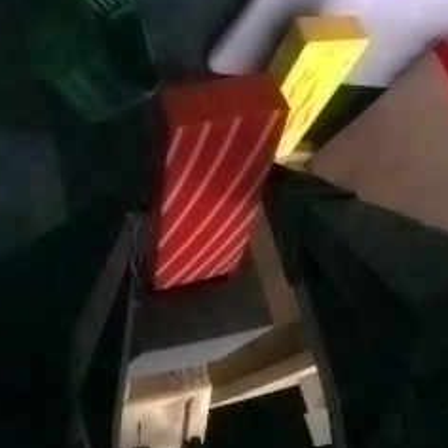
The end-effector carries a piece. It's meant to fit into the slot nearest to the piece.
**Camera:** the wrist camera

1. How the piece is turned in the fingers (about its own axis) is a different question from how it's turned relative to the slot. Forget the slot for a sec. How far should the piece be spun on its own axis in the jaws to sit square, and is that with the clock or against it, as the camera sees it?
14 degrees with the clock

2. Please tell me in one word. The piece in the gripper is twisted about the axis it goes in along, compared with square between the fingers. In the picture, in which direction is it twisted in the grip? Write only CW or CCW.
CCW

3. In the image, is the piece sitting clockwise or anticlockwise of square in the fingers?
anticlockwise

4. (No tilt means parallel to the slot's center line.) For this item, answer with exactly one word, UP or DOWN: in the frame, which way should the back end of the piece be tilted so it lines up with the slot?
DOWN

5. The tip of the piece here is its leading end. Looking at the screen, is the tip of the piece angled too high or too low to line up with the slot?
Too low

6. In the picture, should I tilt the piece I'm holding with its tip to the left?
Yes
